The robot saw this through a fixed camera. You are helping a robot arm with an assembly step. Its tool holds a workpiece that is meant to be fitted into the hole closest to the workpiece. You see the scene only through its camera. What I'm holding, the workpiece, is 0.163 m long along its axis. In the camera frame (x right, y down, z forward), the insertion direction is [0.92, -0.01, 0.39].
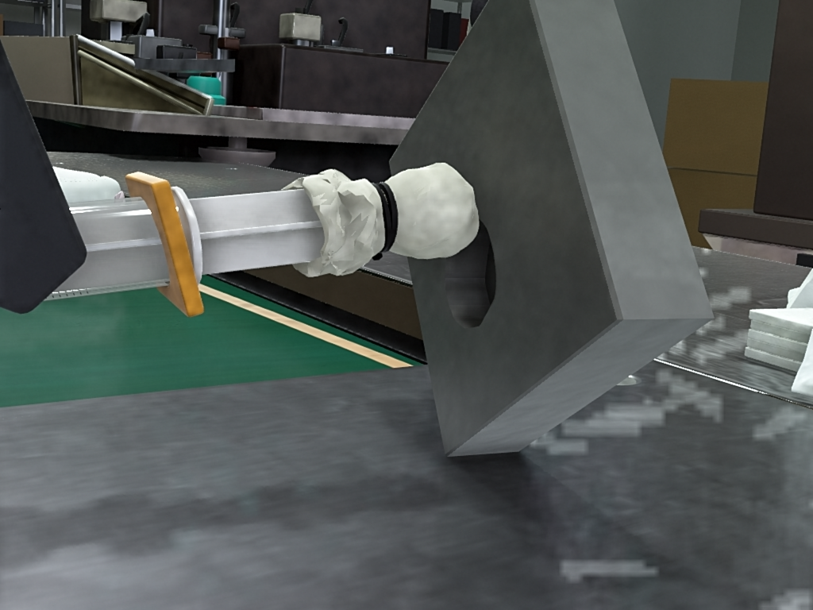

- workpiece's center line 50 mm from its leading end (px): [231, 234]

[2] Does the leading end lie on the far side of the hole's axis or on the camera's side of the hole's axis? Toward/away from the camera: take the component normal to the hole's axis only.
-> camera's side

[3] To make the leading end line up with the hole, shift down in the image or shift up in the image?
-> down

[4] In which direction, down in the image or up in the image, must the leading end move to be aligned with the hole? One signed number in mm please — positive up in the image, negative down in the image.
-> -13
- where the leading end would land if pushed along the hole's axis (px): [492, 210]
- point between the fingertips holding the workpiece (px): [51, 276]

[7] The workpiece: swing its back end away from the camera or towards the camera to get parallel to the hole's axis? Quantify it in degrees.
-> away, 2 degrees

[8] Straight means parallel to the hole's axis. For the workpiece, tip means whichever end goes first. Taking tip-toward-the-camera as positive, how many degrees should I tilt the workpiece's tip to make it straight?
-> 2 degrees

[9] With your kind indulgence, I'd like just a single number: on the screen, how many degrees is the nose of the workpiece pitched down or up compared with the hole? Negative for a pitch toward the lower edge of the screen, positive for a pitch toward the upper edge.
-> +7°

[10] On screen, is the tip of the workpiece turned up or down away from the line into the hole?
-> up
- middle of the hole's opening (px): [469, 273]
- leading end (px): [469, 209]
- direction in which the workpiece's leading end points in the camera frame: [0.90, -0.13, 0.41]
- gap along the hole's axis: 5 mm
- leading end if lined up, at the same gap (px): [446, 273]
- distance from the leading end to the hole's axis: 17 mm
